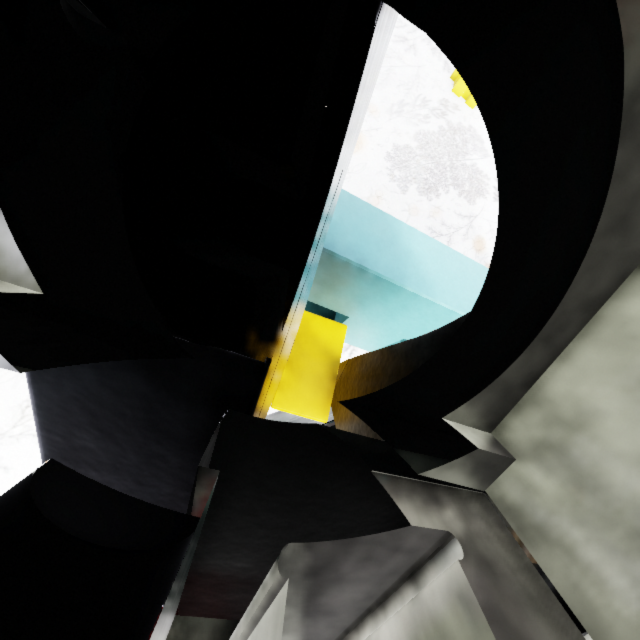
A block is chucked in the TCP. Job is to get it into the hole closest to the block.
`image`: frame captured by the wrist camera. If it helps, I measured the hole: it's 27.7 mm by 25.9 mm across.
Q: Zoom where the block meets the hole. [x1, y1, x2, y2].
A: [250, 250, 410, 410]
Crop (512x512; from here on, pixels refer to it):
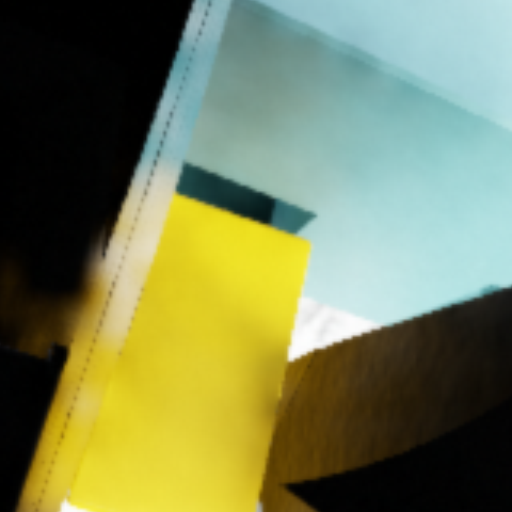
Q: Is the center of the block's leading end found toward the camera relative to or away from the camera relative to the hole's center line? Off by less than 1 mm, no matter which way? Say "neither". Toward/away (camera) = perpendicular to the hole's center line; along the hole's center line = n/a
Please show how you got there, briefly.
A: Leading end at (225, 240), hole at (220, 215)
Gap along the axis ≈ 2.6 mm
Pushed straight in, it lands at (228, 228)
Its miss has a component of 10.1 px away from the camera
Scale that way ≈ 2.43 px/mm
Offset = 10.1 / 2.43 = 4.2 mm
Answer: away
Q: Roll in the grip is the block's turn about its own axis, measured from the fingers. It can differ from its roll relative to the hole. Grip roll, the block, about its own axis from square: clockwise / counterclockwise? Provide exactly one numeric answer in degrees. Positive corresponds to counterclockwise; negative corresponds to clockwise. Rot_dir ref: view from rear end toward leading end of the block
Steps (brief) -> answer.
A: Across its leading end, its midline runs from (160, 217) to (289, 262)
Square in the fingers, that would run from (160, 216) to (289, 262)
So it's rolled about 1° counterclockwise
Answer: 1
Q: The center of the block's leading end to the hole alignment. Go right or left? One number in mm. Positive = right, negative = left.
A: -2.1
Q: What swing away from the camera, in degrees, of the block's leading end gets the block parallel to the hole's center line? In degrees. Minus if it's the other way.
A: 2
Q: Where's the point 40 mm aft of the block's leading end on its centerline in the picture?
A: (164, 456)
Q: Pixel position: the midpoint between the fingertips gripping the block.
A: (205, 325)
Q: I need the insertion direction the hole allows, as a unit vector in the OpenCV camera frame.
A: [0.23, -0.86, 0.46]
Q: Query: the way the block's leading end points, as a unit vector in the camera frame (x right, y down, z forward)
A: [0.25, -0.87, 0.43]
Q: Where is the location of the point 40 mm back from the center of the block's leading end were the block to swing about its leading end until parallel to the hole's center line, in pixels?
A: (168, 457)
